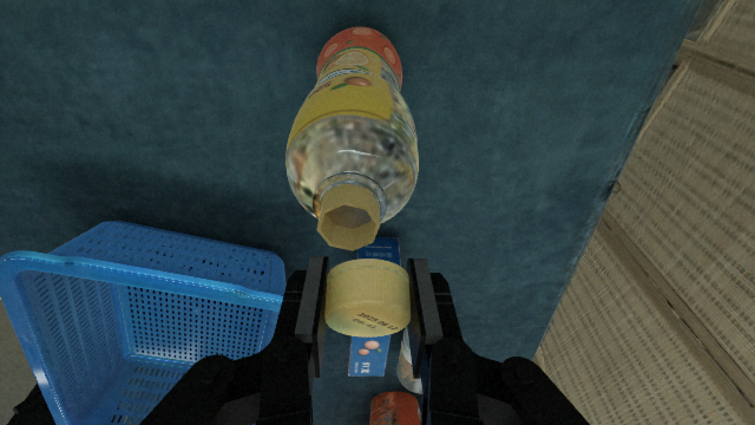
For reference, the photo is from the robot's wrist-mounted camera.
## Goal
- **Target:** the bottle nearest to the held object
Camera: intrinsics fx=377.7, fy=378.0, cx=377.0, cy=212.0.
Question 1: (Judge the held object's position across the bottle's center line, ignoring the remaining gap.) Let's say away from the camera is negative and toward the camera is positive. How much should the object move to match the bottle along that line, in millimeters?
+9.1 mm

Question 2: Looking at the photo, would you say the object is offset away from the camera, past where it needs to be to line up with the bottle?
Yes

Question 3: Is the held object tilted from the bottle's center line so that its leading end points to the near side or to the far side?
near side

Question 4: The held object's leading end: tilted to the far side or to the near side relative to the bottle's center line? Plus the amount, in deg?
near side, 15°

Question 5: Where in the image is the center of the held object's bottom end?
(368, 279)

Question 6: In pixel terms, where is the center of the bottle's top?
(348, 227)

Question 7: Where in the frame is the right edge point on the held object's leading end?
(408, 280)

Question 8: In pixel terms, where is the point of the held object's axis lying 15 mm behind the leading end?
(367, 318)

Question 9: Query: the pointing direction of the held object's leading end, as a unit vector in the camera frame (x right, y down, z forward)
[-0.01, -0.79, 0.62]

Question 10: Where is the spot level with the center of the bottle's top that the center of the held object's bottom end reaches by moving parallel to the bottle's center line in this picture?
(368, 245)

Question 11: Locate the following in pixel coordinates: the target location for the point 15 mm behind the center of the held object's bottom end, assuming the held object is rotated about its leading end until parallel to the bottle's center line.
(367, 312)

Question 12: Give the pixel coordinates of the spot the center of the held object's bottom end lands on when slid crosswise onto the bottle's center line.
(345, 261)

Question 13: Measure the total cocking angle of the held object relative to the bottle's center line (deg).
15°
